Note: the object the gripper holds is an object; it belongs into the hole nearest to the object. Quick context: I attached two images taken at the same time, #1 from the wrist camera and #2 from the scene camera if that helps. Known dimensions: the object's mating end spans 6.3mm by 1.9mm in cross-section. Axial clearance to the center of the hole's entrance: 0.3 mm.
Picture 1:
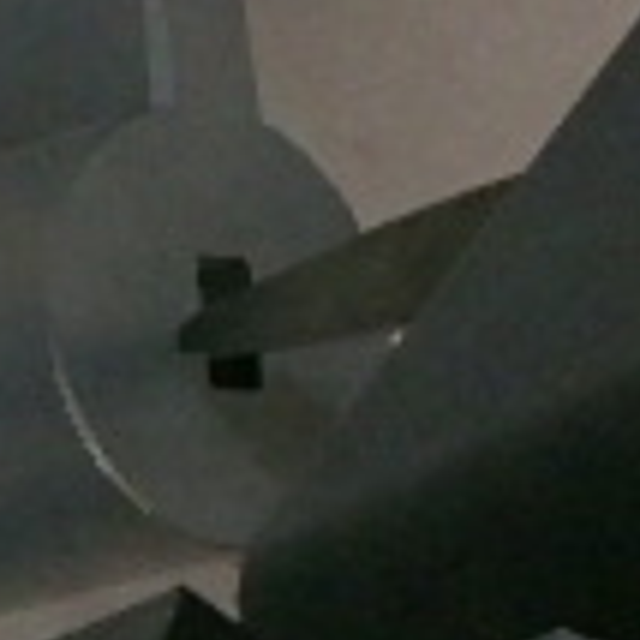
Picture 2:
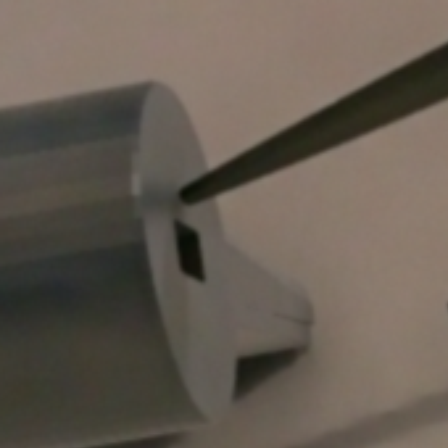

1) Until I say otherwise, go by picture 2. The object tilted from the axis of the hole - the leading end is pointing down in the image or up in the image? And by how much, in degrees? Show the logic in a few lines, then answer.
Leading end at [182, 198]
20 mm back along its center line: [386, 100]
If it were straight, that would be at [405, 158]
The difference has a component of 60.5 px up in the image
At about 11.56 px/mm, that's 60.5 / 11.56 = 5.2 mm
Its rear end leans asin(5.2 / 20) = 15° that way, so its leading end points down in the image
Final answer: down, 15 degrees

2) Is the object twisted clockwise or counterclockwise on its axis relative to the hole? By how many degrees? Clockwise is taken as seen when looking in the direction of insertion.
clockwise, 13 degrees

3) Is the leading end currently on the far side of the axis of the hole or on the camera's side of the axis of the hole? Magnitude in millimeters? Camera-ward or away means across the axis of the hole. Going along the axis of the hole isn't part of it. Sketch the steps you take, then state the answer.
Picture 2: leading end at [182, 198], hole at [189, 251]
Picture 1: leading end at [184, 339], hole at [229, 323]
Let g be the gap along the axis, d the offset away from picture 2's camera, and s the offset downward in picture 2
s ≈ -4.6 mm
In picture 2 it looks 0.2 mm out along the axis: 0.97 g + 0.22 d = 0.2
In picture 1 it looks 0.2 mm across the axis (down is positive): -1.0 d + 0.08 s = 0.2
Solving: g = 0.3 mm, d = -0.6 mm
Final answer: camera's side, 0.6 mm

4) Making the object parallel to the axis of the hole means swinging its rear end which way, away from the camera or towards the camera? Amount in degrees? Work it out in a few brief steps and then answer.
If it were straight, the object would be seen about 77° from end-on
It's seen about 77° from end-on
Its rear end leans 77 - 77 = 0°
Final answer: 0 degrees
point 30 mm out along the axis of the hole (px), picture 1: [561, 227]
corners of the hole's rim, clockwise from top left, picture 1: [195, 252], [250, 257], [264, 393], [208, 390]
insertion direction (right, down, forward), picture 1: [-0.80, 0.21, 0.56]
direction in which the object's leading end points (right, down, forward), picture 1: [-0.64, 0.16, 0.75]
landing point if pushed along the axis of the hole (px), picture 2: [178, 199]
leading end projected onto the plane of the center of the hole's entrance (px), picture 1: [180, 340]

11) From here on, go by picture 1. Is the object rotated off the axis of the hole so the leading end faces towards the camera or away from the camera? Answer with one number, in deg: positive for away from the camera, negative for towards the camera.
15
